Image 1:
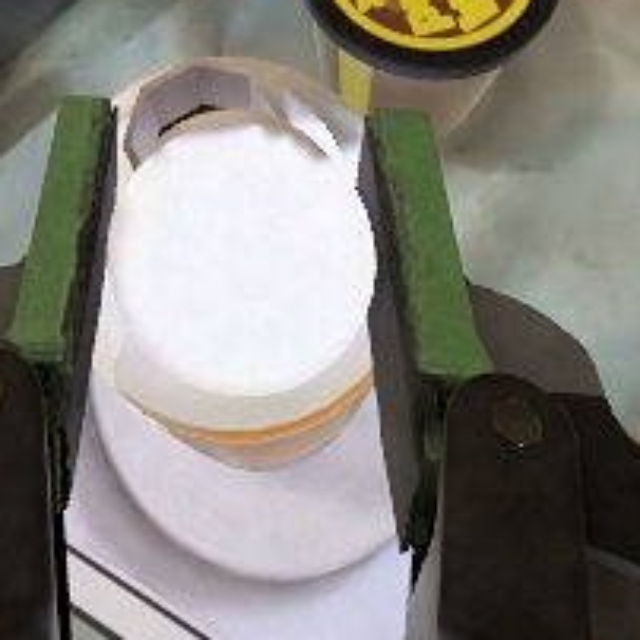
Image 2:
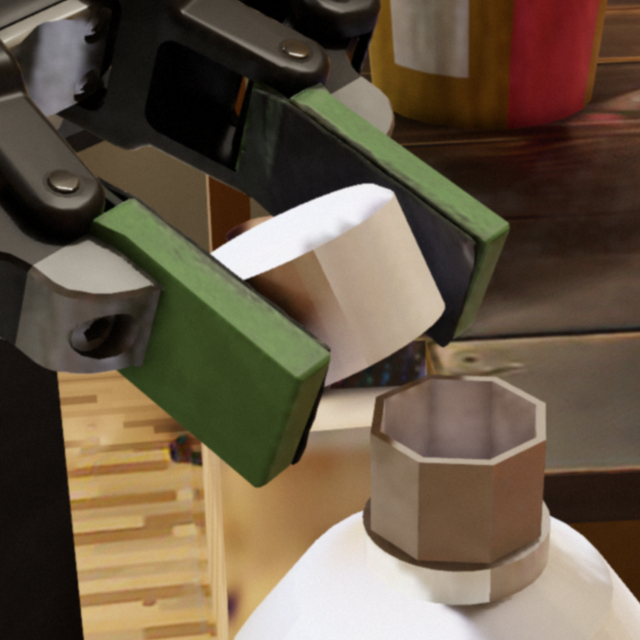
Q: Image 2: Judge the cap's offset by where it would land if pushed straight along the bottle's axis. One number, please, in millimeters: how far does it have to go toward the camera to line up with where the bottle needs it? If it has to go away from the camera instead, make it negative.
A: +5.3 mm
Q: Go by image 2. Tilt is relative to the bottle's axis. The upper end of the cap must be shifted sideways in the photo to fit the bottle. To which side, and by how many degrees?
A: Right, 25°
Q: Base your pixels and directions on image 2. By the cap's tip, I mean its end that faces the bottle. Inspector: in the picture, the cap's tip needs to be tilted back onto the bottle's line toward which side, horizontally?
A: Left
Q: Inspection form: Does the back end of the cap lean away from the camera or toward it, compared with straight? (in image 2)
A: The back end leans 14° away from the camera.
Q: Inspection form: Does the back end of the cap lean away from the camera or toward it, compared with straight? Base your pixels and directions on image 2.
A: The back end leans 14° away from the camera.
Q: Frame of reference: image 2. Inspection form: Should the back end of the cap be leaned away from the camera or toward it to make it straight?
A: The back end should be leaned 14° toward the camera.
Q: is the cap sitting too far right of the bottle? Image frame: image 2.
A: no
